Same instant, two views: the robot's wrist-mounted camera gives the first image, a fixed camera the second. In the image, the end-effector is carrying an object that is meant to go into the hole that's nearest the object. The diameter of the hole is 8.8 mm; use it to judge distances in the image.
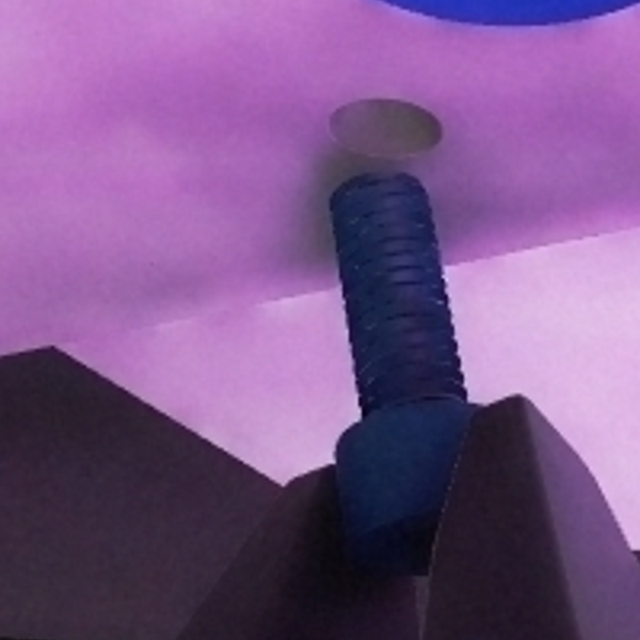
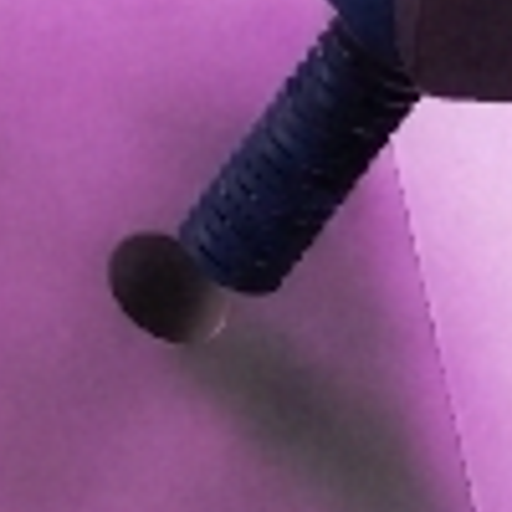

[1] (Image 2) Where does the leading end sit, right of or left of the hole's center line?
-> right
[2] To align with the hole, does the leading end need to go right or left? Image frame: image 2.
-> left
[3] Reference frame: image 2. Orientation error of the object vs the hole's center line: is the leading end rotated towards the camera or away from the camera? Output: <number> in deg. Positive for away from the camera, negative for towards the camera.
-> -13
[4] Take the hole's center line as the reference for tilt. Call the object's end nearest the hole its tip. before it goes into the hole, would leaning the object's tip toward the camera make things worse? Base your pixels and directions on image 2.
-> yes
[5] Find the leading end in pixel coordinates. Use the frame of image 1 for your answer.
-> x=378, y=197
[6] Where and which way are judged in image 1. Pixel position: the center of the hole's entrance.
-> x=385, y=130
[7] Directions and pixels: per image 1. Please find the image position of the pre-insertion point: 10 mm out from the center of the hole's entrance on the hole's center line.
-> x=375, y=242
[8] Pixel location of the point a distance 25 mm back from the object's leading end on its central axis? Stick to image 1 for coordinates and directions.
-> x=431, y=504
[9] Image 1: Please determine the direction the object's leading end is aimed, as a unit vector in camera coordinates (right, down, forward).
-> [-0.12, -0.78, 0.62]
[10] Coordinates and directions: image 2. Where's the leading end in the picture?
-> x=228, y=256
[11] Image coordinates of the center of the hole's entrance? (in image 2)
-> x=169, y=286
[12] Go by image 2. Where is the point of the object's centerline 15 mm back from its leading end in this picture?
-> x=356, y=85
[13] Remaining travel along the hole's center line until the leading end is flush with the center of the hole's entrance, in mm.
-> 5.1 mm
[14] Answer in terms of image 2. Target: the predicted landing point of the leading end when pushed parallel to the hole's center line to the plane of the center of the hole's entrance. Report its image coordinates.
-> x=189, y=302
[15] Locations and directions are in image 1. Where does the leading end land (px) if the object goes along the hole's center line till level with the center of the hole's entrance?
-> x=383, y=141
